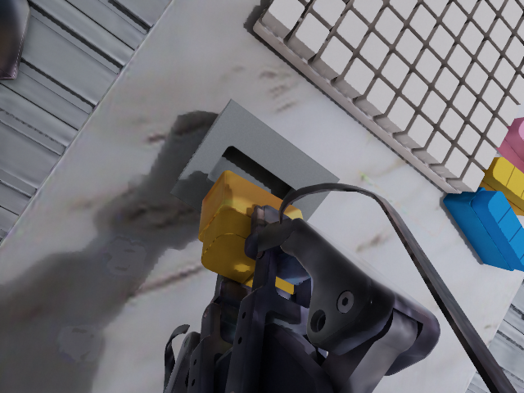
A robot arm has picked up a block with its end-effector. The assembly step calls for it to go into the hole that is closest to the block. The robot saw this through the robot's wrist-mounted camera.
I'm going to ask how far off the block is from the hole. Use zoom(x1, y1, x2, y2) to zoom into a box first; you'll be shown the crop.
zoom(180, 110, 360, 290)
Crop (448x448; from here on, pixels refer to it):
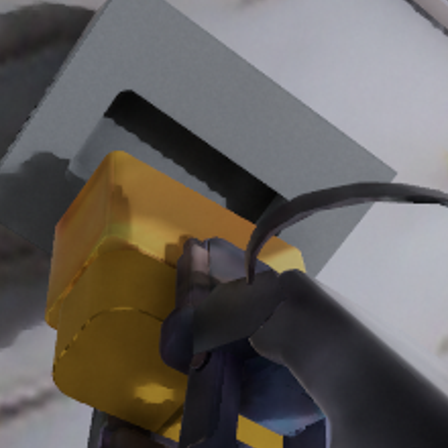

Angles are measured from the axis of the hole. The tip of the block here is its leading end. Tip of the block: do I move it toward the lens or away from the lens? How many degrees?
Away from the lens, 18°

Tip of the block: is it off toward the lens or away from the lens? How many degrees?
Toward the lens, 18°

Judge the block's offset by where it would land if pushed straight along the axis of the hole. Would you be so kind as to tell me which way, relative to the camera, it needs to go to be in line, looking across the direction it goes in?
Toward the camera

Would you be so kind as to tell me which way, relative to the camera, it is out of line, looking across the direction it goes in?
Away from the camera
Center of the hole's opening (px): (181, 192)
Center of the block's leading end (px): (181, 243)
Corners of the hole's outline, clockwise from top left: (124, 84), (299, 207), (234, 292), (60, 177)
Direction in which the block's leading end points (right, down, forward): [-0.07, -0.56, 0.83]

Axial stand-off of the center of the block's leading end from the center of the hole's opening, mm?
Hard to tell when looking along the axis: about 16 to 40 mm. A side view would help.
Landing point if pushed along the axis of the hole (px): (179, 216)
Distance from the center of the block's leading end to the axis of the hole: 7.7 mm
